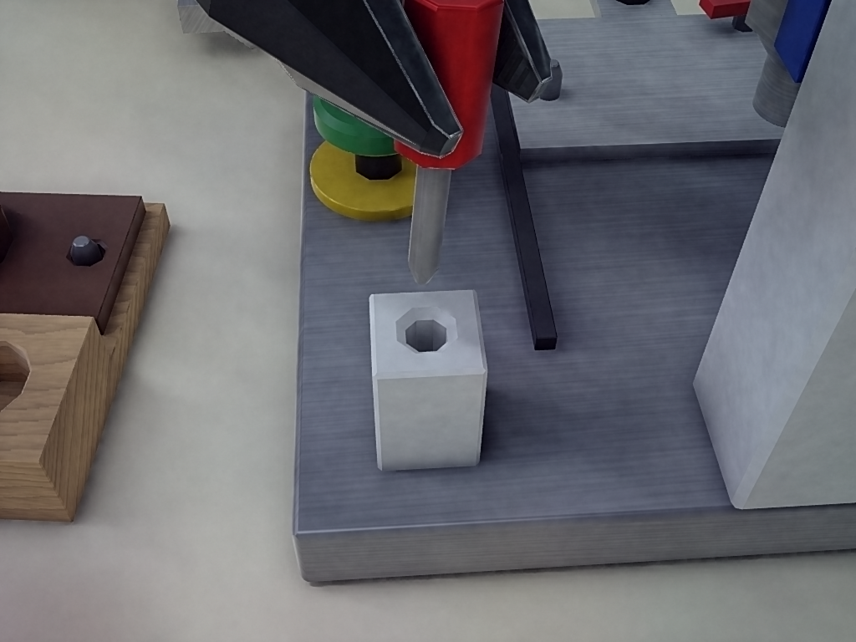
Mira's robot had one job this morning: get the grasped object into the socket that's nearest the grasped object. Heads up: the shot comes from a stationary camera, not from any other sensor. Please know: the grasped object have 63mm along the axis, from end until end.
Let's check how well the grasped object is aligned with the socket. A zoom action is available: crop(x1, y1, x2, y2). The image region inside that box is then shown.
crop(310, 180, 550, 420)
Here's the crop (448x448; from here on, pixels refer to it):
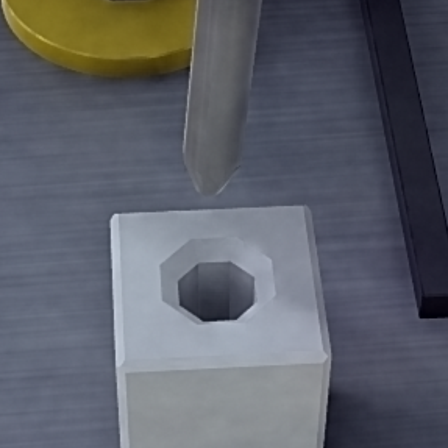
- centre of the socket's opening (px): (217, 279)
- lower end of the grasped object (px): (208, 189)
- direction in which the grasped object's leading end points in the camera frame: [-0.08, 0.69, 0.72]
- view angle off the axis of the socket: 41°
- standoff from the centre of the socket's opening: 16 mm
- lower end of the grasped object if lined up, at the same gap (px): (218, 182)
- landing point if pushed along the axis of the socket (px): (207, 286)
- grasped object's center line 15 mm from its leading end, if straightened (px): (208, 86)
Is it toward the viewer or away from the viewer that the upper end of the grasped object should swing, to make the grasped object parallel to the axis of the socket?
toward
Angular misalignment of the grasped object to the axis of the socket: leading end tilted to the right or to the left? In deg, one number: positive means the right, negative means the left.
-4
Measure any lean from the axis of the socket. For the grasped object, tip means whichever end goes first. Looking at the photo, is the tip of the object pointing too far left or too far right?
It's pointing too far left.
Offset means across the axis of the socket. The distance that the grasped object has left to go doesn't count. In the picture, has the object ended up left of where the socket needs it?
Yes
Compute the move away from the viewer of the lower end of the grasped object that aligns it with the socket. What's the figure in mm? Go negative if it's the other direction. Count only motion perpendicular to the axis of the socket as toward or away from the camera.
1
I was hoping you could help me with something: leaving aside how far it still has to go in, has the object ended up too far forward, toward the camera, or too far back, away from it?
forward
